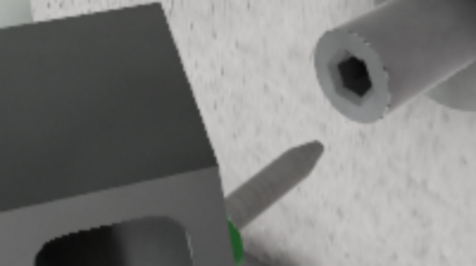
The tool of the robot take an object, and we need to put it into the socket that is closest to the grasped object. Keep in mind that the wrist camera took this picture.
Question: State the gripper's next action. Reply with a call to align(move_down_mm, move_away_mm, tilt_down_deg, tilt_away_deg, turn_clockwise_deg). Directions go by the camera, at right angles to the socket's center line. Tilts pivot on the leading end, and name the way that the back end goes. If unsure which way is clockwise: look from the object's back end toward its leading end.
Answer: align(-9.3, -7.3, -5, 3, 0)
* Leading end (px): (319, 146)
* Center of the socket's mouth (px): (350, 77)
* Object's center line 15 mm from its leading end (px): (272, 182)
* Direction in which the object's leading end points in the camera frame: [0.63, -0.46, 0.62]
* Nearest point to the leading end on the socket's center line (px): (314, 97)
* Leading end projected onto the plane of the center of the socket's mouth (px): (353, 125)
